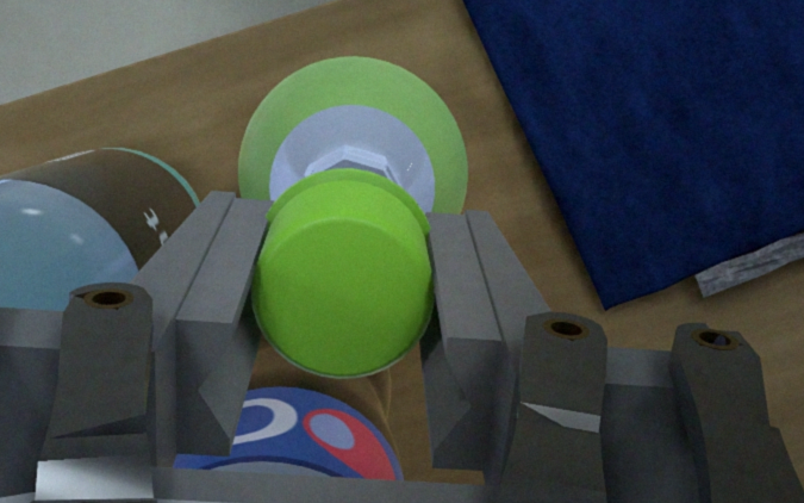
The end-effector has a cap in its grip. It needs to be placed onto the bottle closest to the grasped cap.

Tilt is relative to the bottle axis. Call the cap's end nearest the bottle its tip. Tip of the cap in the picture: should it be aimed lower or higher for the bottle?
lower

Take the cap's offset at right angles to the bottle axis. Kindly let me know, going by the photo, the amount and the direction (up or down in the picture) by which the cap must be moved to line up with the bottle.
Up, 2 mm

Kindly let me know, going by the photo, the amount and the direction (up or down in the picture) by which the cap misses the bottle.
Down, 2 mm
